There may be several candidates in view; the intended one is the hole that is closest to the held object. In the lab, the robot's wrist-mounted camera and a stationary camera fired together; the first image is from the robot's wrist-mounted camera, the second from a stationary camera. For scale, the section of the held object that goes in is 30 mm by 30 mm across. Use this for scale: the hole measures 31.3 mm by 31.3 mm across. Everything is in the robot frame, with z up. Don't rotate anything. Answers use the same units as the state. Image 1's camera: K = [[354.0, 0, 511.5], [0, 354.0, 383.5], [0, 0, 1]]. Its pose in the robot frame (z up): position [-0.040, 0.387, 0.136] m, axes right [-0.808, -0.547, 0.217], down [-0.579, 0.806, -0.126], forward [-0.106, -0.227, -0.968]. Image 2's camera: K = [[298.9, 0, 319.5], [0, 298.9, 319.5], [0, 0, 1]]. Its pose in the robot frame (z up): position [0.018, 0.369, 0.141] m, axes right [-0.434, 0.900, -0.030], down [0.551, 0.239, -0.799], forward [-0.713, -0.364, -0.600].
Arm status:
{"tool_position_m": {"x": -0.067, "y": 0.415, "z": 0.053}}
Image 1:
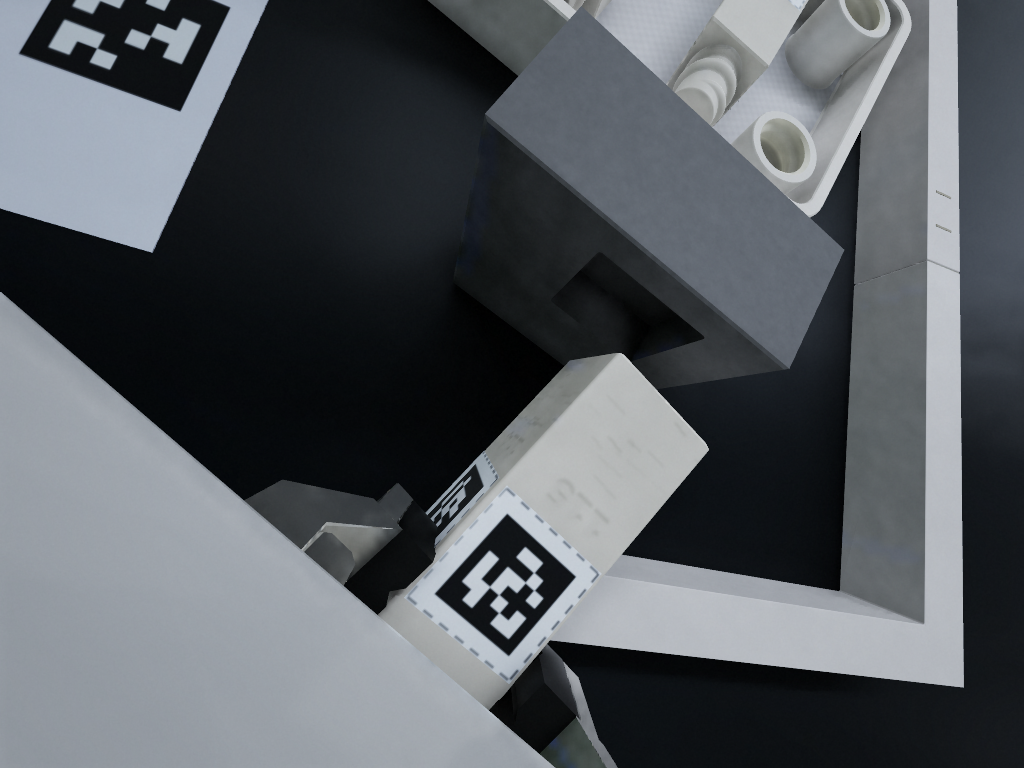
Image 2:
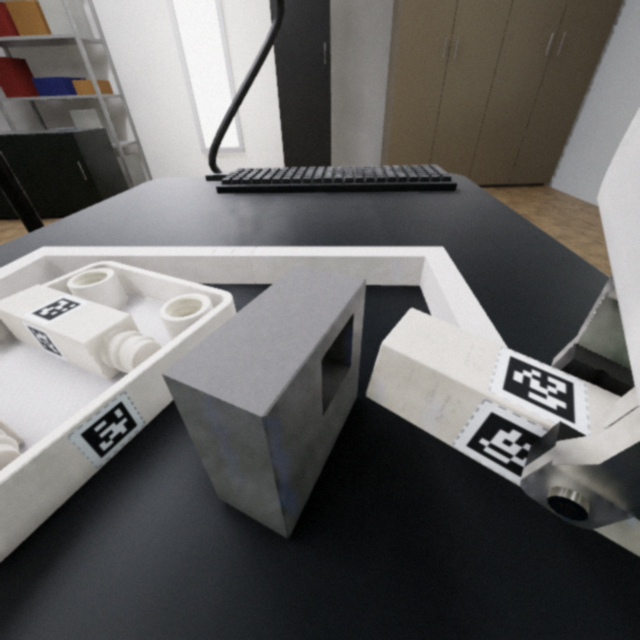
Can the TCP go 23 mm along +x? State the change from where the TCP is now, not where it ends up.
{"x": 0.023, "y": 0.000, "z": 0.000}
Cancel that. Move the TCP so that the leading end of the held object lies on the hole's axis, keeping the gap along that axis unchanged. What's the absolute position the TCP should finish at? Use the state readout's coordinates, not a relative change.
{"x": -0.053, "y": 0.415, "z": 0.051}
